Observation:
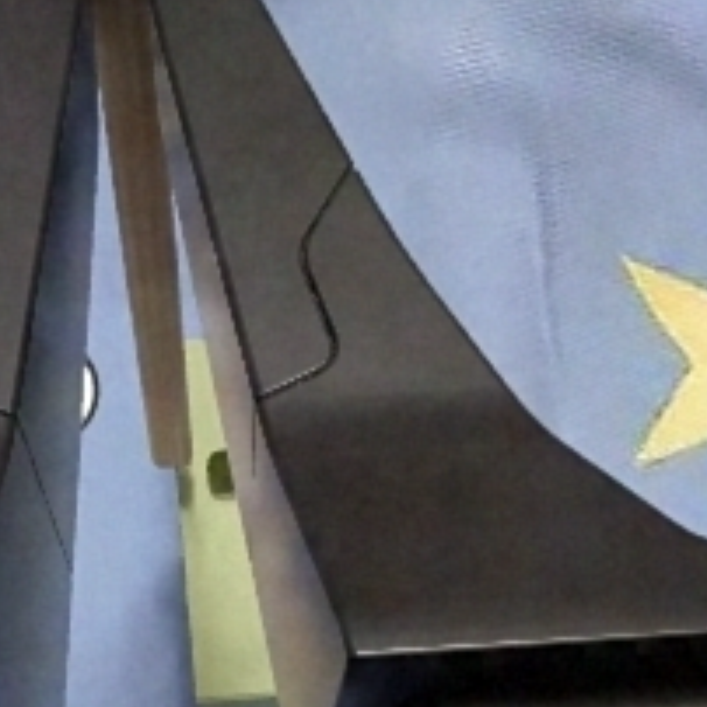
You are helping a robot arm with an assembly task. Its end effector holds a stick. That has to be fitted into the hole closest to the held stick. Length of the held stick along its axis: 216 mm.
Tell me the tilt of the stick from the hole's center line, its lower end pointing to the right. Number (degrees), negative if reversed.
-2
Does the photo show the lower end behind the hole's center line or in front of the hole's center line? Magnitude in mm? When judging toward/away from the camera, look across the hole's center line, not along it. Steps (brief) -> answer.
Lower end at (171, 450), hole at (234, 474)
Gap along the axis ≈ 11.0 mm
Pushed straight in, it lands at (176, 472)
Its miss has a component of 11.0 px away from the viewer
Scale that way ≈ 6.15 px/mm
Offset = 11.0 / 6.15 = 1.8 mm
=> 1.8 mm behind
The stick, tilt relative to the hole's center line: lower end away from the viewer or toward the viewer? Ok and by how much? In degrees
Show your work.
If it were straight, the stick would be seen about 18° from end-on
It's seen about 21° from end-on
Its top leans 21 - 18 = 3° away from the viewer, so its lower end points toward the viewer
=> 3 degrees toward
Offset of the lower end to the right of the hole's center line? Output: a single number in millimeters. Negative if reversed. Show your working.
Lower end at (171, 450), hole at (234, 474)
Gap along the axis ≈ 11.0 mm
Pushed straight in, it lands at (176, 472)
Its miss has a component of 57.2 px to the left
Scale that way ≈ 6.38 px/mm
Offset = 57.2 / 6.38 = 9.0 mm
=> -9.0
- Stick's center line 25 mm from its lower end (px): (164, 385)
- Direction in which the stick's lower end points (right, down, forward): [0.06, 0.46, 0.89]
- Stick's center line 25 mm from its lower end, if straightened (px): (159, 393)
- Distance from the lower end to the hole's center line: 9.1 mm
